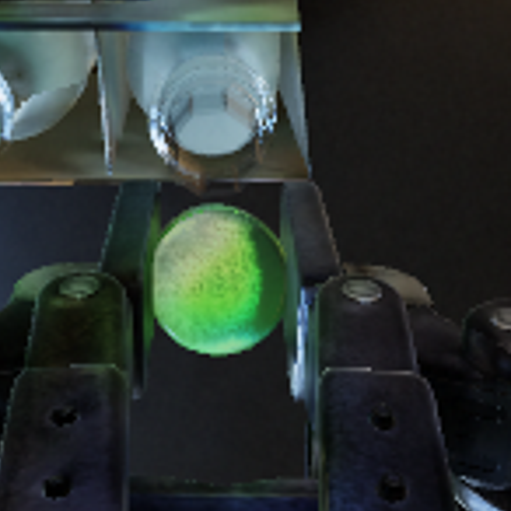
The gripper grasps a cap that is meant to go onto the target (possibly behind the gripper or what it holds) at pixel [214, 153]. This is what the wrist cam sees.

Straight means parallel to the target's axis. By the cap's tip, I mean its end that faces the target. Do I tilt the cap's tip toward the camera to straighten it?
Yes.

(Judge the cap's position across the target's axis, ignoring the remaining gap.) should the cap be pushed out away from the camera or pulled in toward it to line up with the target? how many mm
pulled in toward the camera, 19 mm
